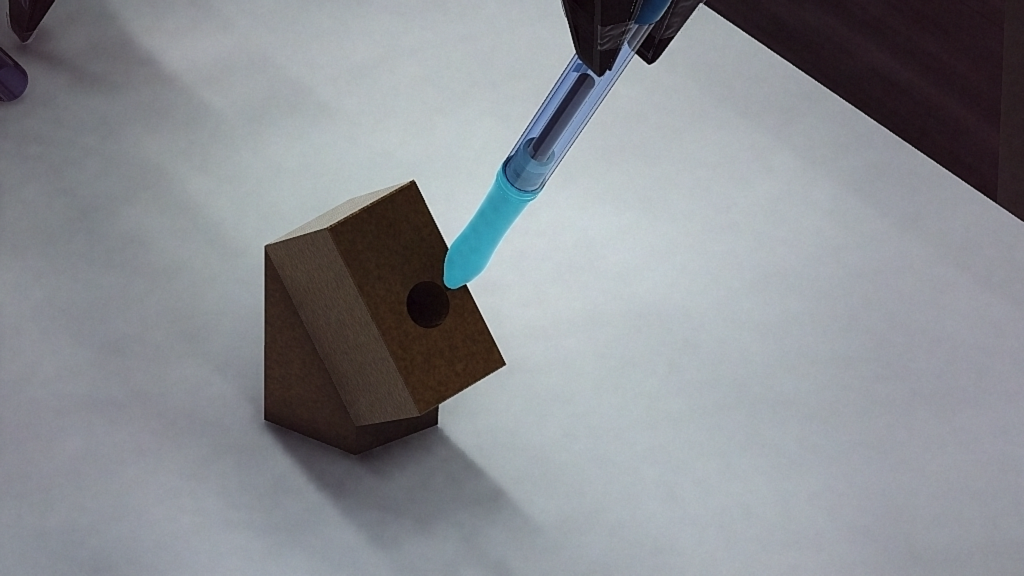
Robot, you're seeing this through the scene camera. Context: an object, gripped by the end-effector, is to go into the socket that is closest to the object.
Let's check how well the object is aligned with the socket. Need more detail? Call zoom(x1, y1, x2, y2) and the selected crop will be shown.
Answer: zoom(390, 220, 540, 370)
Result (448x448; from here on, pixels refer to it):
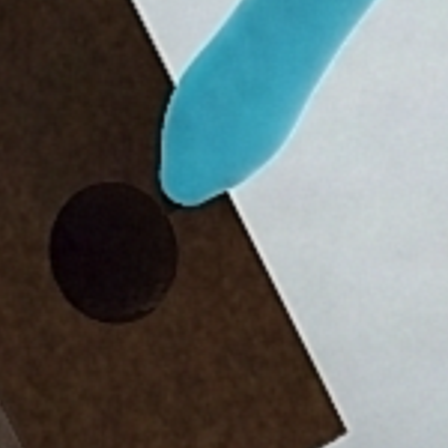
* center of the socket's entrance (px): (113, 252)
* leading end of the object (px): (164, 213)
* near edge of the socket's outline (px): (51, 267)
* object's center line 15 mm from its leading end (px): (226, 121)
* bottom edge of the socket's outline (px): (130, 322)
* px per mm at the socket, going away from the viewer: 11.4
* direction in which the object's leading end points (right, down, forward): [-0.33, 0.47, 0.82]
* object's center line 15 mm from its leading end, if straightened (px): (251, 192)
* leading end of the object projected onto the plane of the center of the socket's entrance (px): (103, 227)

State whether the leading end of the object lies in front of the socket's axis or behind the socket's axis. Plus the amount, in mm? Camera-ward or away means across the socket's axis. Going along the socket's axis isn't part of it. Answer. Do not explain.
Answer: 0 mm

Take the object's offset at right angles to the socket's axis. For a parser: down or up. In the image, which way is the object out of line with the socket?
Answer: up

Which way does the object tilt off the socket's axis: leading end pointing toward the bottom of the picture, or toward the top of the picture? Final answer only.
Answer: down

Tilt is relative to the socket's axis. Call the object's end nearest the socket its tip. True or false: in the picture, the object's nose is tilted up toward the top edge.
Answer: False
